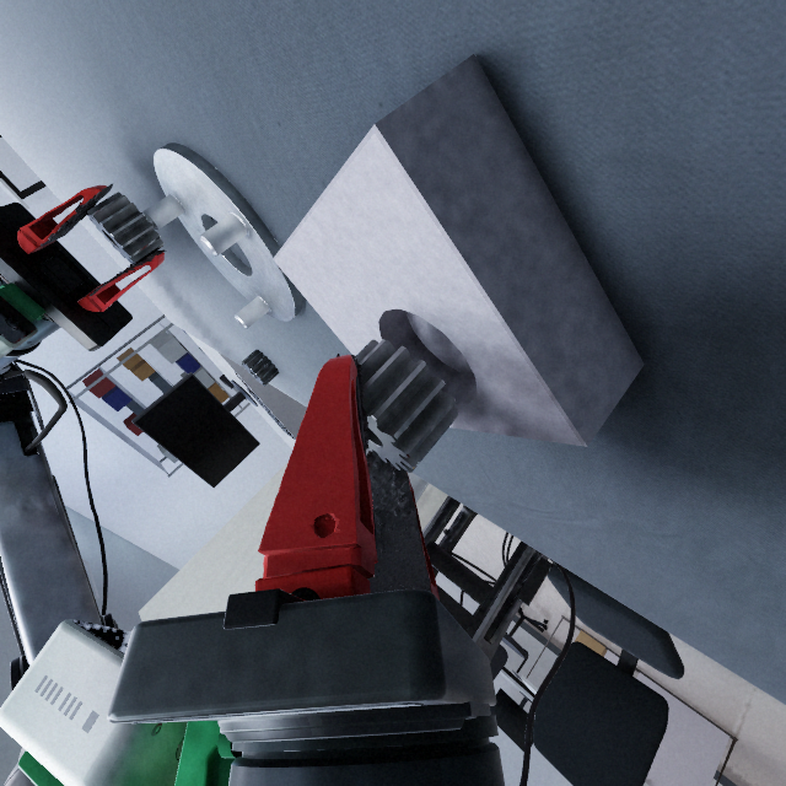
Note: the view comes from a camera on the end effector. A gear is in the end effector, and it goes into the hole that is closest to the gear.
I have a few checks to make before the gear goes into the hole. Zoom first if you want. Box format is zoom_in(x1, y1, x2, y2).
zoom_in(290, 250, 520, 480)
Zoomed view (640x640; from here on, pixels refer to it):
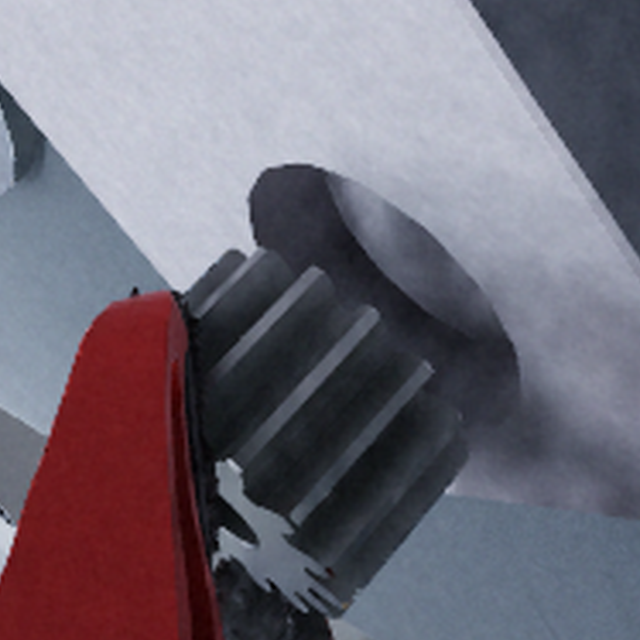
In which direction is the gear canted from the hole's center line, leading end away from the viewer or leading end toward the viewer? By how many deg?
1° toward
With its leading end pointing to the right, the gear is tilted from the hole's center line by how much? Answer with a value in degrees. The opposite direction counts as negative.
-1
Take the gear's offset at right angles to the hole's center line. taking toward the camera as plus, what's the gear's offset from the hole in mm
-4.6 mm
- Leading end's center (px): (339, 366)
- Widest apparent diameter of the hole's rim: 348 px
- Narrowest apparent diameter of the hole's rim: 153 px
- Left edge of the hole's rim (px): (251, 183)
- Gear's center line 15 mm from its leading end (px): (266, 447)
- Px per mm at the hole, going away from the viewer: 3.3
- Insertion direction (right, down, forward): [0.65, -0.68, 0.33]
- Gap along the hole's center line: 8.3 mm
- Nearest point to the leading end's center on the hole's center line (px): (337, 345)
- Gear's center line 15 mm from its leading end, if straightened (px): (264, 445)
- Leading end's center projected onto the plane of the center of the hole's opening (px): (378, 325)
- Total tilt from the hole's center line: 1°
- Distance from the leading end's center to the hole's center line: 5.0 mm
